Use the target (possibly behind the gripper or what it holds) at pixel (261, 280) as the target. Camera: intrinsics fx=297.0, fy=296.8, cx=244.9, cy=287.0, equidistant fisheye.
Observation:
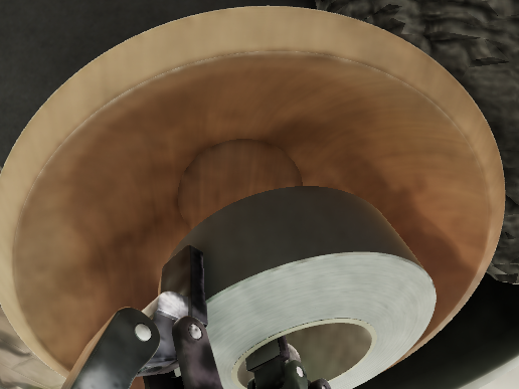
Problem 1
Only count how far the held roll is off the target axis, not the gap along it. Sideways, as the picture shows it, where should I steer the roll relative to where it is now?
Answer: Further left
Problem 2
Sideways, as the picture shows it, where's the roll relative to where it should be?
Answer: Too far right
